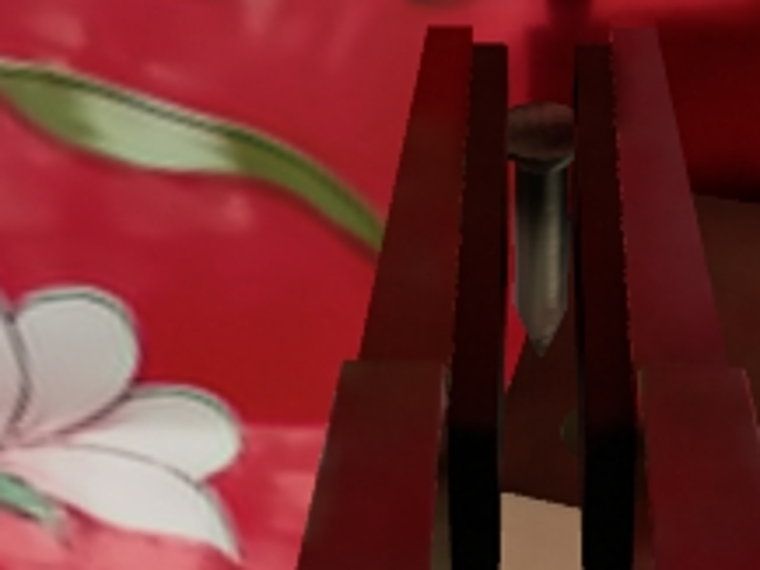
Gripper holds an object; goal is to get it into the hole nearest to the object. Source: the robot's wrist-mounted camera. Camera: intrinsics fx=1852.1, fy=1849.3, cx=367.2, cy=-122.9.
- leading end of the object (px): (540, 354)
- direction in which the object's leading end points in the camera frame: [0.04, 0.88, 0.47]
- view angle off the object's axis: 47.6°
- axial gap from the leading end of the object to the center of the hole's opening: 3 mm
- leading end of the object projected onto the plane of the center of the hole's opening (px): (540, 378)
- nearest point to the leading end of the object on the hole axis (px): (606, 407)
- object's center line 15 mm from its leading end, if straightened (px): (540, 221)
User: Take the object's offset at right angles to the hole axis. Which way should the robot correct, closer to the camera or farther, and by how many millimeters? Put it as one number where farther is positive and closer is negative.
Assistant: -6 mm
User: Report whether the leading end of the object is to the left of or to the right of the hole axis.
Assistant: left
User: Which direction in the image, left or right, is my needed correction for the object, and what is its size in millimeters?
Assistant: Right, 6 mm
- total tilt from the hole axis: 1.3°
